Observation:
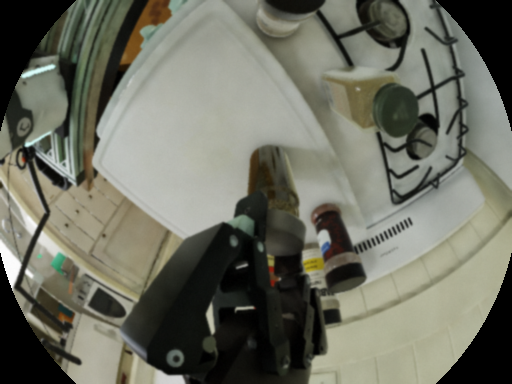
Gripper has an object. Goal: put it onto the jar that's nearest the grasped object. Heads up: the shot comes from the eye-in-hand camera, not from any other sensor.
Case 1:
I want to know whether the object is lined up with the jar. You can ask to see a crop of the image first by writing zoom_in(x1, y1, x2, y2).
zoom_in(220, 170, 330, 280)
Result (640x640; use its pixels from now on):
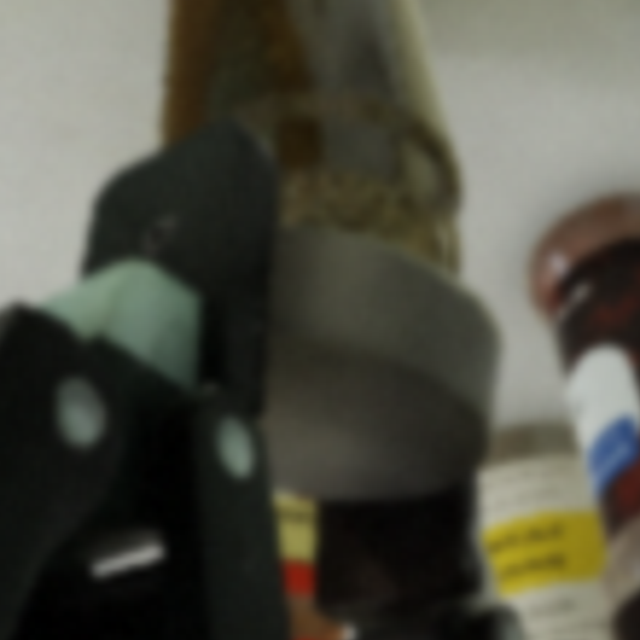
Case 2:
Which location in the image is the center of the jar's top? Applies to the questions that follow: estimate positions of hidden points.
(316, 277)
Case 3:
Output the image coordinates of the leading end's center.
(320, 332)
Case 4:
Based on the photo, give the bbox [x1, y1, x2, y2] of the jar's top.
[169, 167, 463, 366]
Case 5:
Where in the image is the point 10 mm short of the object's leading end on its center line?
(305, 403)
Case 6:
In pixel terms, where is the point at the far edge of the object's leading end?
(332, 414)
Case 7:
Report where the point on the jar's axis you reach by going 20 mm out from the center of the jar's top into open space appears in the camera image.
(326, 400)
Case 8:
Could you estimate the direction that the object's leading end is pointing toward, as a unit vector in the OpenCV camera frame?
[0.23, -0.74, 0.63]
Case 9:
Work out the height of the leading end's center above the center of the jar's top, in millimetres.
11.2
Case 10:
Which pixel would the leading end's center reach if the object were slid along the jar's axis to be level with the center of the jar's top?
(314, 266)
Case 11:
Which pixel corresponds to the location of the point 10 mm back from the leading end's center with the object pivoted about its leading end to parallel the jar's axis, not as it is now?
(325, 397)
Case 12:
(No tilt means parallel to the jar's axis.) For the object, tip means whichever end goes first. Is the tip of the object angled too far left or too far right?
Too far right
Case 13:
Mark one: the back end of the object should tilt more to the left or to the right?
right
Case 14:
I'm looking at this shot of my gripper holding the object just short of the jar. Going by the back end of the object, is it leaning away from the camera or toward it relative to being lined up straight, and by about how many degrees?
Away from the camera, 8.4°
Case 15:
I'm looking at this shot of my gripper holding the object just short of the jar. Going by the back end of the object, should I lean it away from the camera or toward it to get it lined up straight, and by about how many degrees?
Toward the camera, 8.4°
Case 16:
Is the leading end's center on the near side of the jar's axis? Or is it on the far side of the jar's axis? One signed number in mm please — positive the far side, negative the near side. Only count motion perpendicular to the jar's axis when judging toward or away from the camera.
-2.2
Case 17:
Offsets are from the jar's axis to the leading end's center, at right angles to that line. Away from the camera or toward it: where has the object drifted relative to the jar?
Toward it
